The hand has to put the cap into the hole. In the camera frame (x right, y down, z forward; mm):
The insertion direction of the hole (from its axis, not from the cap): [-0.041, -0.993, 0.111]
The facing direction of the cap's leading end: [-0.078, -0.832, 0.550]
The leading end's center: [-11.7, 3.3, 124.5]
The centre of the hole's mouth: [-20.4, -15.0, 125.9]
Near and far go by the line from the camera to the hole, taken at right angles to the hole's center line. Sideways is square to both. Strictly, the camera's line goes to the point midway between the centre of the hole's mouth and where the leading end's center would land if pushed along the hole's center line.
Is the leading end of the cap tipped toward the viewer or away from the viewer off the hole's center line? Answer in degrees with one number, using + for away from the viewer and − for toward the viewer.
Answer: 27
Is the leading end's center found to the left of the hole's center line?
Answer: no
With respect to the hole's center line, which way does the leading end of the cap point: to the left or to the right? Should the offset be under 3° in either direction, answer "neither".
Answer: neither
